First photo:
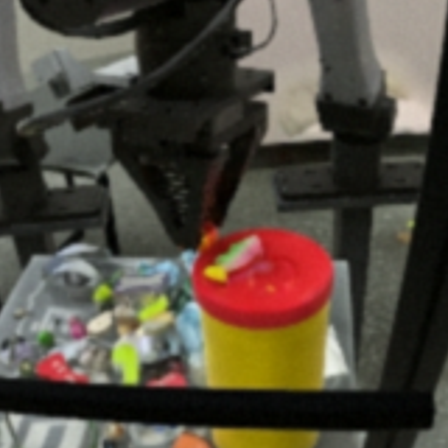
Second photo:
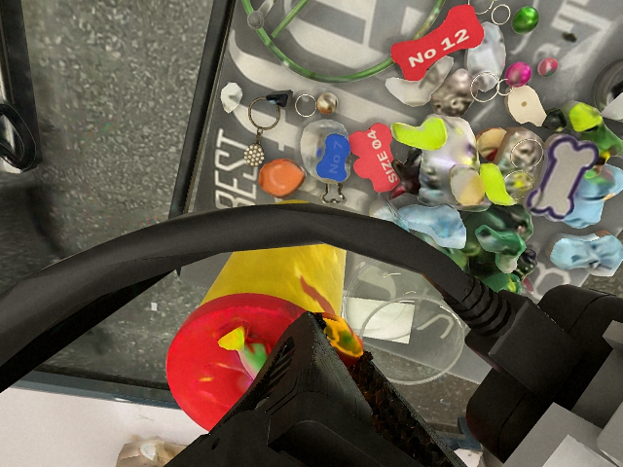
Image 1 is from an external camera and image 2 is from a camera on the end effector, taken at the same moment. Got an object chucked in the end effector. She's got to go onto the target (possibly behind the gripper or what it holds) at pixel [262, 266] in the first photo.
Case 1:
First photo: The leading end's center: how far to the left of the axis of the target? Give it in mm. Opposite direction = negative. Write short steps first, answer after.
Leading end at (197, 238), target at (262, 266)
Gap along the axis ≈ 3.8 mm
Pushed straight on, it lands at (198, 243)
Its miss has a component of 62.8 px left
Scale that way ≈ 1.59 px/mm
Offset = 62.8 / 1.59 = 39.5 mm
Final answer: 39.5
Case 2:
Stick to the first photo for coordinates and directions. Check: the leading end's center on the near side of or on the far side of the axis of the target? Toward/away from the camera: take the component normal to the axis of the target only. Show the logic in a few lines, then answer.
The first photo: leading end at (197, 238), target at (262, 266)
The second photo: leading end at (327, 338), target at (251, 384)
Let g be the gap along the axis, d the offset away from the first photo's camera, and s the offset to the right in the first photo
s ≈ -39.6 mm
In the first photo it looks 18.8 mm out along the axis: 0.81 g + 0.59 d + 0.04 s = 18.8
In the second photo it looks 26.2 mm across the axis (right is positive): 1.0 d + 0.08 s = 26.2
Solving: g = 3.8 mm, d = 29.4 mm
Final answer: far side
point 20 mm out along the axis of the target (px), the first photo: (261, 239)
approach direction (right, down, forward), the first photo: [0.05, 0.82, 0.57]
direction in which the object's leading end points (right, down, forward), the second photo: [0.09, -0.40, 0.91]
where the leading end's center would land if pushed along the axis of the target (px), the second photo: (328, 332)
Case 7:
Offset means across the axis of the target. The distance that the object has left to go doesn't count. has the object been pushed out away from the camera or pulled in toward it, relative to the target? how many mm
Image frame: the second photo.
pulled in toward the camera, 38.9 mm
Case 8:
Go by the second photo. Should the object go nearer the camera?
No
